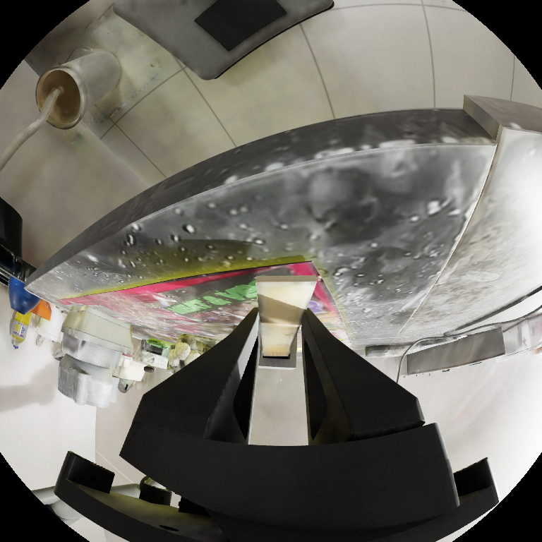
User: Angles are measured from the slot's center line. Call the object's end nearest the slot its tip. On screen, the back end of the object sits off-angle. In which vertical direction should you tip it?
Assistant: Down

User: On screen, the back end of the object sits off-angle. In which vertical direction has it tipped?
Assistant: Up

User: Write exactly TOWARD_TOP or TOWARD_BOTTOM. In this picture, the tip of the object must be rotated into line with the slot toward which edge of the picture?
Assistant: TOWARD_TOP
